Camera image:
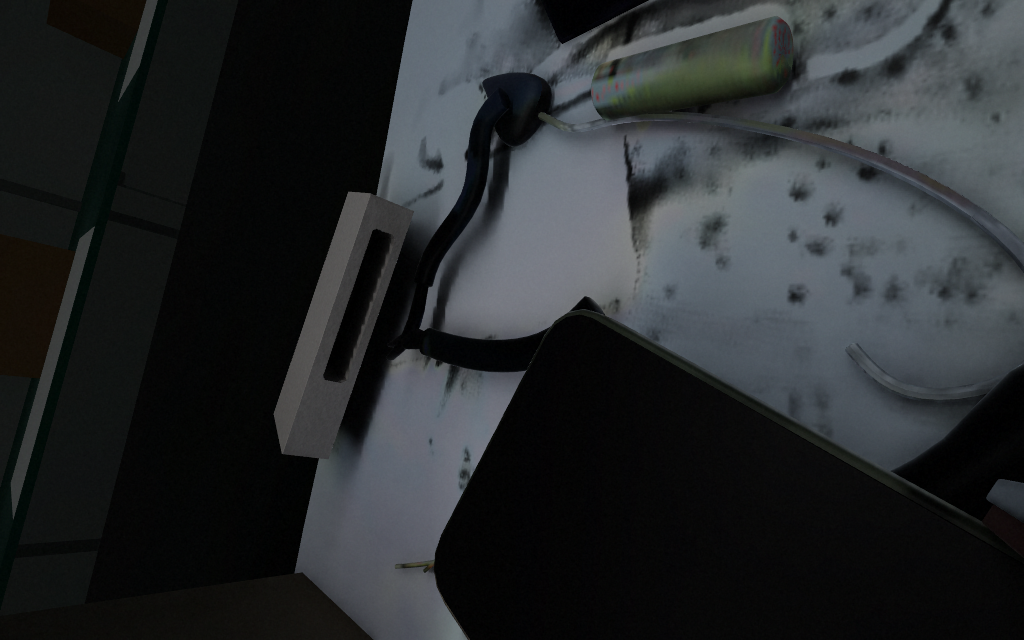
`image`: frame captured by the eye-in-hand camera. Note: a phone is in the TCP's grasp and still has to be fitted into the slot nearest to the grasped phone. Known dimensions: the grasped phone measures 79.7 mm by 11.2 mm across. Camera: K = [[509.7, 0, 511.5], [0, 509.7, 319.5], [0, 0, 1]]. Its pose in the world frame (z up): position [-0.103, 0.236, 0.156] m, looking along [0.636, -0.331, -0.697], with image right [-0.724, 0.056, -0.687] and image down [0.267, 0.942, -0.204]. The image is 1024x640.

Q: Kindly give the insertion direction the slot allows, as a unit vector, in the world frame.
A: [0.82, -0.52, -0.22]
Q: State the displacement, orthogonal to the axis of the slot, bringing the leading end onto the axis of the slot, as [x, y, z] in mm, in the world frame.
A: [0.1, -0.7, 1.9]
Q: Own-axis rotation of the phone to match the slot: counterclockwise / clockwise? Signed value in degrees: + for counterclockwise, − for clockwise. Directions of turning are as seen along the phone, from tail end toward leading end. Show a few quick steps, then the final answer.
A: Across its leading end, its midline runs from (444, 550) to (564, 319)
Matched to the slot, that would run from (448, 549) to (560, 318)
So it's rolled about 3° clockwise
Answer: 3
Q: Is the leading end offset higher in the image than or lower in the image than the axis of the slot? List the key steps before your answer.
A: Leading end at (502, 439), slot at (359, 307)
Gap along the axis ≈ 154.3 mm
Pushed straight in, it lands at (362, 309)
Its miss has a component of 2.4 px toward the bottom of the picture
Scale that way ≈ 1.92 px/mm
Offset = 2.4 / 1.92 = 1.2 mm
Answer: Lower
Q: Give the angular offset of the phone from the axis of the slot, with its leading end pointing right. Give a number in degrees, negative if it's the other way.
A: -10
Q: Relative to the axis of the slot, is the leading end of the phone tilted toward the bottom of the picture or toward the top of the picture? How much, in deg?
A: Up, 12°
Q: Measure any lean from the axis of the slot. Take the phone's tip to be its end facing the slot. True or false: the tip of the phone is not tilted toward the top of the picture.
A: False
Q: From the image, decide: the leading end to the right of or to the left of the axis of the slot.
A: Right
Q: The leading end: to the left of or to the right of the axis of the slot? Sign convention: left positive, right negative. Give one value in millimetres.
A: -1.6
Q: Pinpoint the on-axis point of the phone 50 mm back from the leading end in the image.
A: (661, 592)
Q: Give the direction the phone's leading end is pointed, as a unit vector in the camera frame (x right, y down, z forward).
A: [-0.60, -0.41, 0.68]
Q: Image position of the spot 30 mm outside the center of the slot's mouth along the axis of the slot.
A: (373, 321)
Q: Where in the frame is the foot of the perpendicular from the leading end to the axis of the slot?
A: (496, 436)
